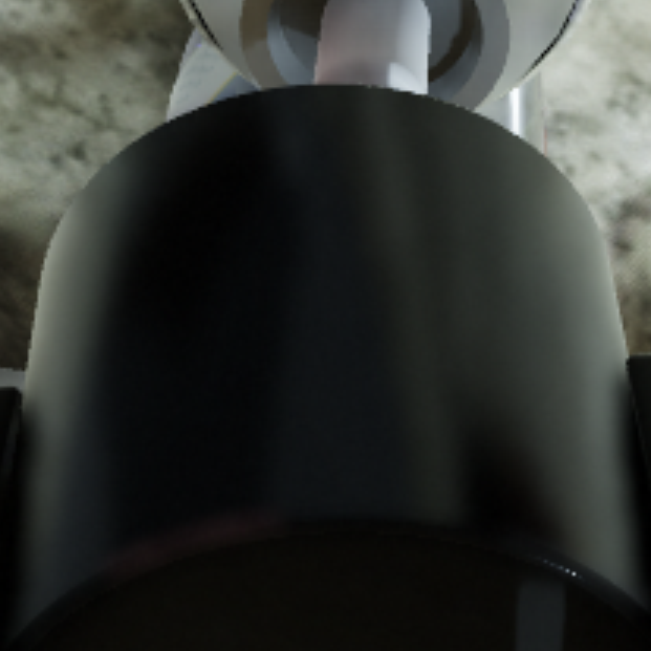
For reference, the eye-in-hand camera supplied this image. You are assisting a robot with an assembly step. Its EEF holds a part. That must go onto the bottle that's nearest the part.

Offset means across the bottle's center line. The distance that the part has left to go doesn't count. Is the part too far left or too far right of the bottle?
left

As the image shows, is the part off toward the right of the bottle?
No

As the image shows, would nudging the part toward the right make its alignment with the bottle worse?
No

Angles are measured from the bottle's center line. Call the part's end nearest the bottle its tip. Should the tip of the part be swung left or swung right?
It should be swung right.
